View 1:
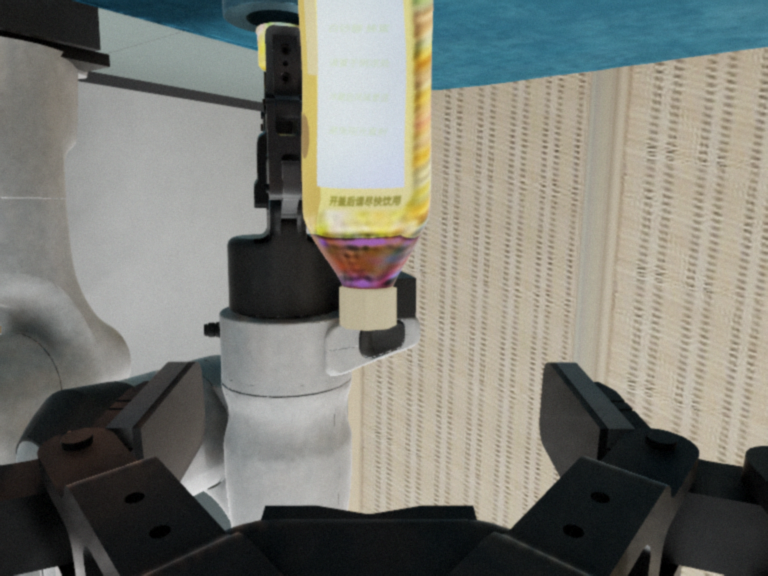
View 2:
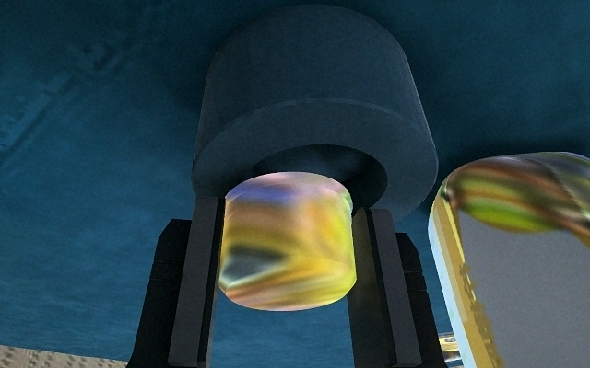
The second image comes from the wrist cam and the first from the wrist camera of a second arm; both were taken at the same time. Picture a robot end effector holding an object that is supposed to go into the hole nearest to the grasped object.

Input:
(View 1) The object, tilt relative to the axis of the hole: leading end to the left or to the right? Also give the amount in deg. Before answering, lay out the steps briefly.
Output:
Leading end at (283, 30)
10 mm back along its center line: (284, 47)
If it were straight, that would be at (283, 47)
The difference has a component of 0.2 px to the right
At about 1.61 px/mm, that's 0.2 / 1.61 = 0.1 mm
Its rear end leans asin(0.1 / 10) = 1° that way, so its leading end points to the left
=> left, 1 degree
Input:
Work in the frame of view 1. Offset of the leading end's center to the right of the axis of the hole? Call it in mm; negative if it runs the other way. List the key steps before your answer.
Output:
Leading end at (283, 30), hole at (278, 20)
Gap along the axis ≈ 3.8 mm
Pushed straight in, it lands at (283, 24)
Its miss has a component of 5.0 px to the right
Scale that way ≈ 1.63 px/mm
Offset = 5.0 / 1.63 = 3.1 mm
=> 3.1
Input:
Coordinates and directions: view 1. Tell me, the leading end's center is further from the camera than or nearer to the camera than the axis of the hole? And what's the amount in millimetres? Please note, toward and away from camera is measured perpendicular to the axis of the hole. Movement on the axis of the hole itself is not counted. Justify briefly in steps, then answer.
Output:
View 1: leading end at (283, 30), hole at (278, 20)
View 2: leading end at (287, 207), hole at (314, 191)
Let g be the gap along the axis, d the offset away from view 1's camera, and s the offset to the right in view 1
s ≈ 3.0 mm
In view 1 it looks 5.6 mm out along the axis: 0.96 g + 0.28 d = 5.6
In view 2 it looks -7.6 mm across the axis (right is positive): -0.98 d - 0.19 s = -7.6
Solving: g = 3.7 mm, d = 7.2 mm
=> further, 7.2 mm
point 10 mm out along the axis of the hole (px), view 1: (278, 37)
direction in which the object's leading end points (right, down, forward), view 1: [-0.01, -0.99, -0.14]
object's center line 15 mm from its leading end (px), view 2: (288, 258)
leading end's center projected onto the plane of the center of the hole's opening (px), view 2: (287, 196)
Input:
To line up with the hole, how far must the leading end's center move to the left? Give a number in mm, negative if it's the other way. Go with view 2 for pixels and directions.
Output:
-7.6
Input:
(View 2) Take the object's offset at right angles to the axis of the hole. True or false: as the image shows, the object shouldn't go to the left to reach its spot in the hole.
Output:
True
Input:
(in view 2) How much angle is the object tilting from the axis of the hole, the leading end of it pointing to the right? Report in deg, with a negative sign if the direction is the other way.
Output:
0
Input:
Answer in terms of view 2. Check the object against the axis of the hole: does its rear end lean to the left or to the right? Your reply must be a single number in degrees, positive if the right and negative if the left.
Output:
0
